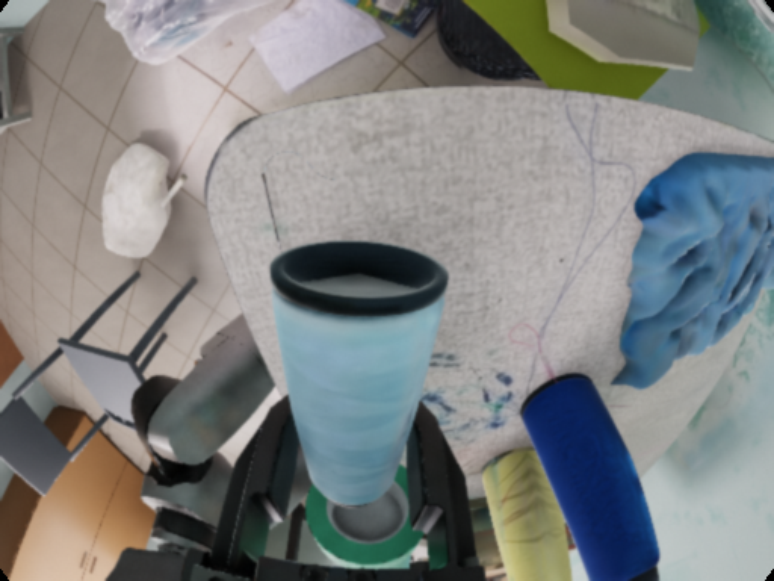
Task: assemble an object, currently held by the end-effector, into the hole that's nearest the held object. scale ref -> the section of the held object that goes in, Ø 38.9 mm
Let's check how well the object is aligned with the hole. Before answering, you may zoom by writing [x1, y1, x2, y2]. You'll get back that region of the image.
[170, 131, 620, 581]
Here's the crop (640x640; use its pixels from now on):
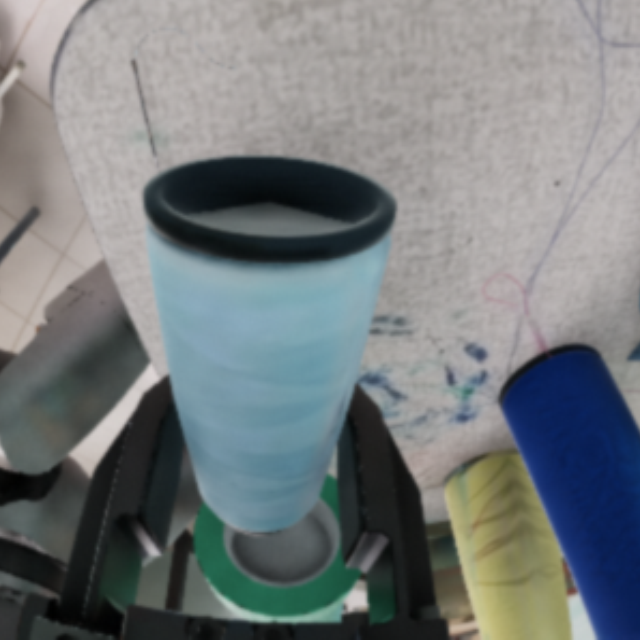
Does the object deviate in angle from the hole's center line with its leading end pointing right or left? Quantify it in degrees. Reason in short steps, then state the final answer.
Leading end at (259, 501)
50 mm back along its center line: (261, 399)
If it were straight, that would be at (254, 421)
The difference has a component of 7.2 px right
At about 3.91 px/mm, that's 7.2 / 3.91 = 1.8 mm
Its back end leans asin(1.8 / 50) = 2° that way, so its leading end points left
Answer: Left, 2°
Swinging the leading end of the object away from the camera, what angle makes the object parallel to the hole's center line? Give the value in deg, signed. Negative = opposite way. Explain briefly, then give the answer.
If it were straight, the object would be seen about 24° from end-on
It's seen about 33° from end-on
Its back end leans 33 - 24 = 9° away from the camera, so its leading end points toward the camera
Answer: +9
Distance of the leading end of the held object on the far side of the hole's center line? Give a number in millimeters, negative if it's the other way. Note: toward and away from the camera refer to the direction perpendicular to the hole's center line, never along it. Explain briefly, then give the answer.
Leading end at (259, 501), hole at (281, 534)
Gap along the axis ≈ 23.8 mm
Pushed straight in, it lands at (261, 526)
Its miss has a component of 8.2 px away from the camera
Scale that way ≈ 2.37 px/mm
Offset = 8.2 / 2.37 = 3.5 mm
Answer: +3.5
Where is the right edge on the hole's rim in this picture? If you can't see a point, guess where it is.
(335, 531)
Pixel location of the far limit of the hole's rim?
(280, 488)
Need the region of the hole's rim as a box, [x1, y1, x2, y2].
[228, 488, 335, 583]
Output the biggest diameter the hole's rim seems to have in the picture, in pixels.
108 px
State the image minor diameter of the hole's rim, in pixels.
94 px
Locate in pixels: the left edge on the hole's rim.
(227, 533)
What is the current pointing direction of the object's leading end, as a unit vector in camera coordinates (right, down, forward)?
[-0.08, 0.92, 0.39]
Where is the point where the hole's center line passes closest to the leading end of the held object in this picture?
(282, 510)
